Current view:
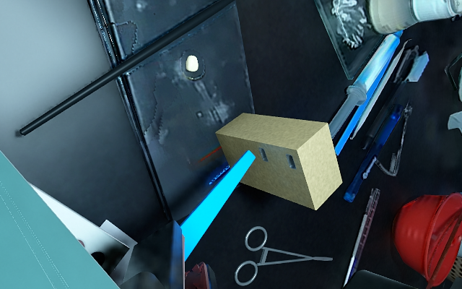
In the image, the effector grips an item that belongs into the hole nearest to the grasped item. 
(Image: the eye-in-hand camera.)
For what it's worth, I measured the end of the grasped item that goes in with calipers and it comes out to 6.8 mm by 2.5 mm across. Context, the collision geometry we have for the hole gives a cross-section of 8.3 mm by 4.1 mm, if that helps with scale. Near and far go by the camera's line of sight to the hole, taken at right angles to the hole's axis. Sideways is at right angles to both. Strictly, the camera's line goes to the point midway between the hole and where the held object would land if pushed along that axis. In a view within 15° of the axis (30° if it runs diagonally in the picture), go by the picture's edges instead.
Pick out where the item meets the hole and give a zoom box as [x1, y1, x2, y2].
[180, 110, 280, 210]
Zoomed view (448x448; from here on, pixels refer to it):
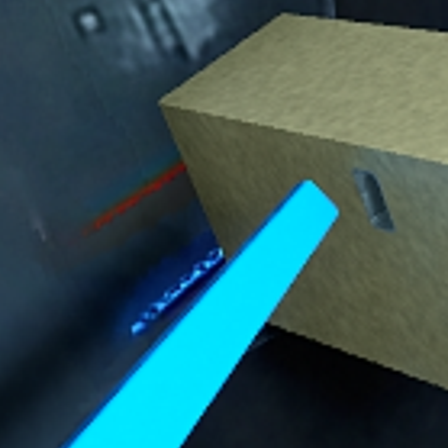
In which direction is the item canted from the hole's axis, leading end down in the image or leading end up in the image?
up
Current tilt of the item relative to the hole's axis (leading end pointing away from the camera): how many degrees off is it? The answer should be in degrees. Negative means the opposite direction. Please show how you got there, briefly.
If it were straight, the item would be seen about 60° from end-on
It's seen about 44° from end-on
Its back end leans 60 - 44 = 16° towards the camera, so its leading end points away from the camera
Answer: 16
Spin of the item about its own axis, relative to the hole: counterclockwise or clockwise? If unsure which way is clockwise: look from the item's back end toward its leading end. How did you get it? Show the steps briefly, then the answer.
Across its leading end, its midline runs from x=306, y=175 to x=333, y=215
Matched to the hole, that would run from x=312, y=174 to x=327, y=216
So it's rolled about 17° counterclockwise
Answer: counterclockwise
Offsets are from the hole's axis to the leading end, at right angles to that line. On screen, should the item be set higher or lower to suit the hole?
lower
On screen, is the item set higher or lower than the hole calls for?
higher
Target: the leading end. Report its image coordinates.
x=320, y=195
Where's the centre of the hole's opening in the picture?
x=373, y=200
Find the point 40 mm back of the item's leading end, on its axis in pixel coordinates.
x=150, y=413
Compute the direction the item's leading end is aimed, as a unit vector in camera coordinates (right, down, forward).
[0.47, -0.53, 0.70]
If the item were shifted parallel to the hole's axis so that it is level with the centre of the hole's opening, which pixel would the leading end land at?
x=355, y=167
